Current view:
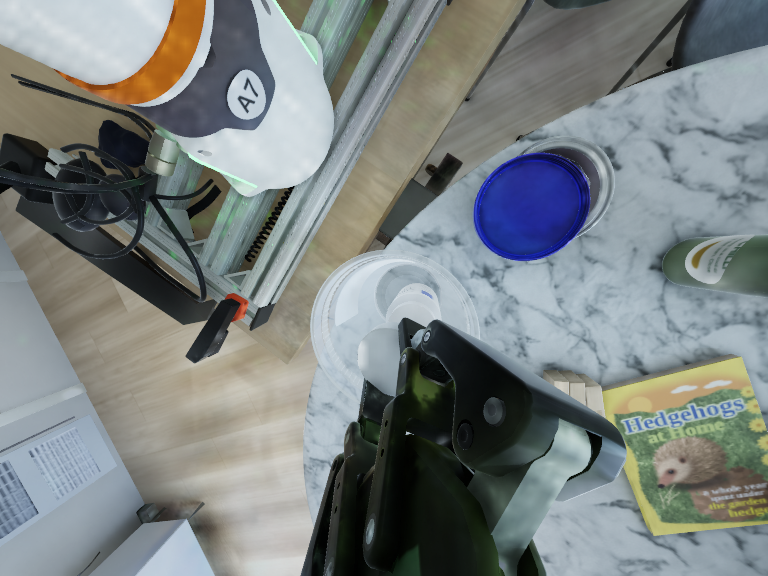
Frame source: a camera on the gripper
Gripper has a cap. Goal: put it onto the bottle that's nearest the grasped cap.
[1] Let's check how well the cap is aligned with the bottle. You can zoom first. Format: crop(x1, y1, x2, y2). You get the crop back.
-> crop(330, 280, 450, 400)
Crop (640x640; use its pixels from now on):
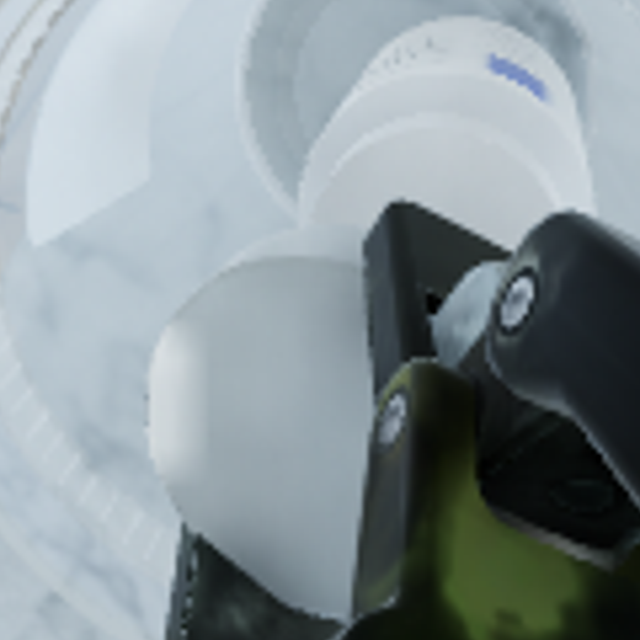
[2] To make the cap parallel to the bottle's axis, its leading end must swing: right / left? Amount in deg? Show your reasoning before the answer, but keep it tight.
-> Leading end at (350, 397)
10 mm back along its center line: (324, 432)
If it were straight, that would be at (338, 432)
The difference has a component of 13.4 px left
At about 8.22 px/mm, that's 13.4 / 8.22 = 1.6 mm
Its back end leans asin(1.6 / 10) = 9° that way, so its leading end points right
Answer: Left, 9°
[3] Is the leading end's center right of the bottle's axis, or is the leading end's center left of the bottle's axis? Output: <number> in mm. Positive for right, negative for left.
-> -6.3
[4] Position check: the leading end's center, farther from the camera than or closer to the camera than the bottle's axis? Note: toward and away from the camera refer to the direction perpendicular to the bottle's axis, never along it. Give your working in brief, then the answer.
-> Leading end at (350, 397), bottle at (434, 256)
Gap along the axis ≈ 36.9 mm
Pushed straight on, it lands at (382, 295)
Its miss has a component of 52.7 px farther from the camera
Scale that way ≈ 5.97 px/mm
Offset = 52.7 / 5.97 = 8.8 mm
Answer: Farther
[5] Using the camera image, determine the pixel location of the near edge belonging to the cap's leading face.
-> (391, 233)
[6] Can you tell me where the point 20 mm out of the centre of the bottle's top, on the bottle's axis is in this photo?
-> (424, 302)
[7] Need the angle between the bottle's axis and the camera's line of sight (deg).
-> 19°
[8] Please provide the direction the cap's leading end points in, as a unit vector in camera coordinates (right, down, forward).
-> [0.36, -0.17, 0.92]
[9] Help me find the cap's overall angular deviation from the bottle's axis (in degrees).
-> 10°
